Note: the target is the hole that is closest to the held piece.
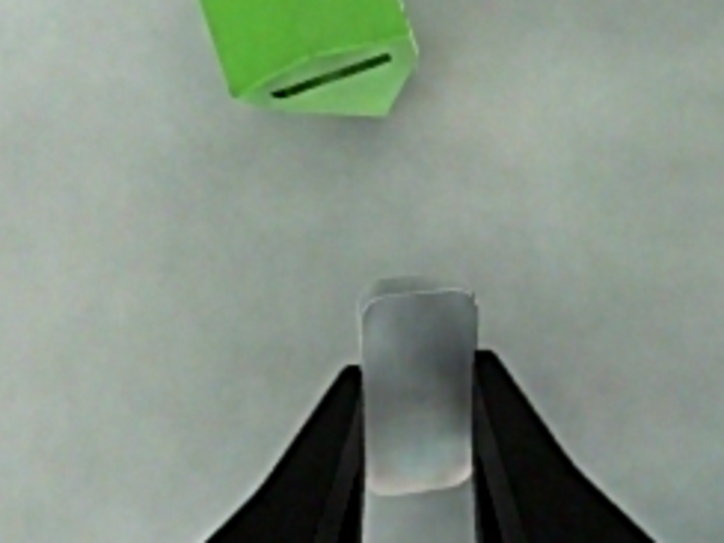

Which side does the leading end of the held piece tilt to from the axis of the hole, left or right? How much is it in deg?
right, 16 degrees

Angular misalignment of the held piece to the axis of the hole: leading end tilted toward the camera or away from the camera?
toward

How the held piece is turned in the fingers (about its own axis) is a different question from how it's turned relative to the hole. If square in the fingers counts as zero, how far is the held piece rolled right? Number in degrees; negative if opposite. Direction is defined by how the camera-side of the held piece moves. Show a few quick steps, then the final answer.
Across its leading end, its midline runs from (363, 287) to (469, 278)
Square in the fingers, that would run from (363, 283) to (470, 282)
So it's rolled about 10° right
So: 10

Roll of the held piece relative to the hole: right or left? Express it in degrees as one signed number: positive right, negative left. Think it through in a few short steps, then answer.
Across its leading end, its midline runs from (363, 287) to (469, 278)
Matched to the hole, that would run from (363, 282) to (470, 282)
So it's rolled about 10° right
So: 10
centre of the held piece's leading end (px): (417, 282)
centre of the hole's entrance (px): (332, 76)
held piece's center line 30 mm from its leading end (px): (417, 449)
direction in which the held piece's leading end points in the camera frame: [0.01, -0.95, -0.32]
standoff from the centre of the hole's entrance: 33.0 mm
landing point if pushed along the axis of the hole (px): (346, 71)
